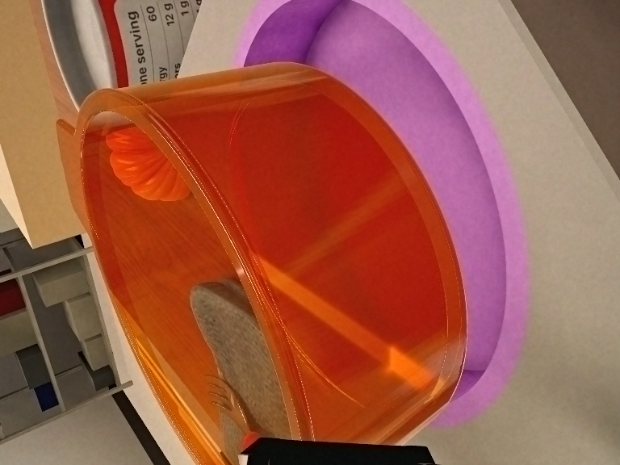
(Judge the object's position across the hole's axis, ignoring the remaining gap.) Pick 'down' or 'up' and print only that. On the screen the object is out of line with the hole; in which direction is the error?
down
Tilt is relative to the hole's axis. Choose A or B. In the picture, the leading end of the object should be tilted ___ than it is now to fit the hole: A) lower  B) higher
A
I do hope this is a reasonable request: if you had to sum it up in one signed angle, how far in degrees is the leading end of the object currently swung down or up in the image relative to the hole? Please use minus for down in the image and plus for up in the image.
+2°
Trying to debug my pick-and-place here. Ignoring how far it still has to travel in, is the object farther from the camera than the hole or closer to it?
Farther
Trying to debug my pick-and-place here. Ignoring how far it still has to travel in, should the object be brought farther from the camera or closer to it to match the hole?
Closer
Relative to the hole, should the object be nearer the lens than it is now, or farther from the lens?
Nearer
